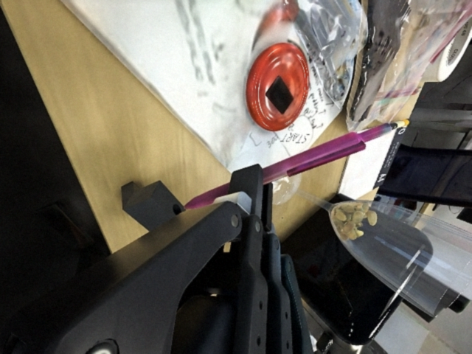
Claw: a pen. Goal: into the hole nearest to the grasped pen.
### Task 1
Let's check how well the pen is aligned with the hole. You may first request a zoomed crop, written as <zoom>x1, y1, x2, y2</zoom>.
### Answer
<zoom>140, 140, 240, 240</zoom>
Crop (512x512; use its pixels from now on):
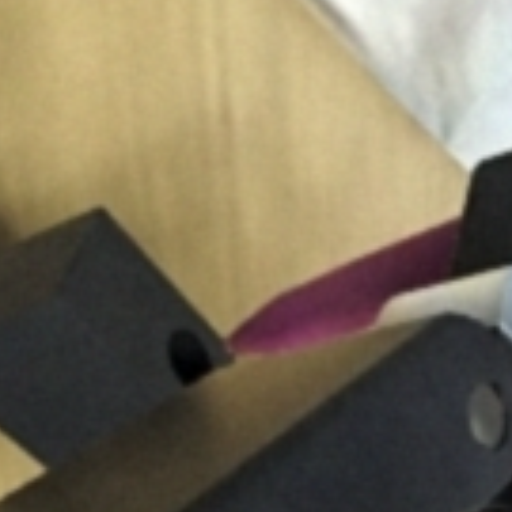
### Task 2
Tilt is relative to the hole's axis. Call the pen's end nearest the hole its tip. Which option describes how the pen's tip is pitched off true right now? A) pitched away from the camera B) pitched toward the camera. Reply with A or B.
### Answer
A
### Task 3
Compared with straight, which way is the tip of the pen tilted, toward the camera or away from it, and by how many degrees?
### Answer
Away from the camera, 12°
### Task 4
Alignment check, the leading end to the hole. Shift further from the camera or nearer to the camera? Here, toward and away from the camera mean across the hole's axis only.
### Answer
further
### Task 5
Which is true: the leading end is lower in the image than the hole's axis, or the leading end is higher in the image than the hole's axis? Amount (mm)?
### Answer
lower, 0.1 mm
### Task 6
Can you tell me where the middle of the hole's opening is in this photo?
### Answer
(190, 360)
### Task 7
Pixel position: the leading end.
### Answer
(228, 346)
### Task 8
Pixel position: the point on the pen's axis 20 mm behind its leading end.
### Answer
(323, 309)
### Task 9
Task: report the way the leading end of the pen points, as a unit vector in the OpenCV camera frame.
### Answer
[-0.85, 0.35, 0.40]
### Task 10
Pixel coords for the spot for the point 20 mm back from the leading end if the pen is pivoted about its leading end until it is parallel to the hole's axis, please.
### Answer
(336, 305)
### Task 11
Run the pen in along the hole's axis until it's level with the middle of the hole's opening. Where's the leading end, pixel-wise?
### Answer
(164, 371)
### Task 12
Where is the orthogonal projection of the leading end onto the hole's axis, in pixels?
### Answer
(252, 336)
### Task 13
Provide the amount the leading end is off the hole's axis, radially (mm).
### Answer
8.2 mm
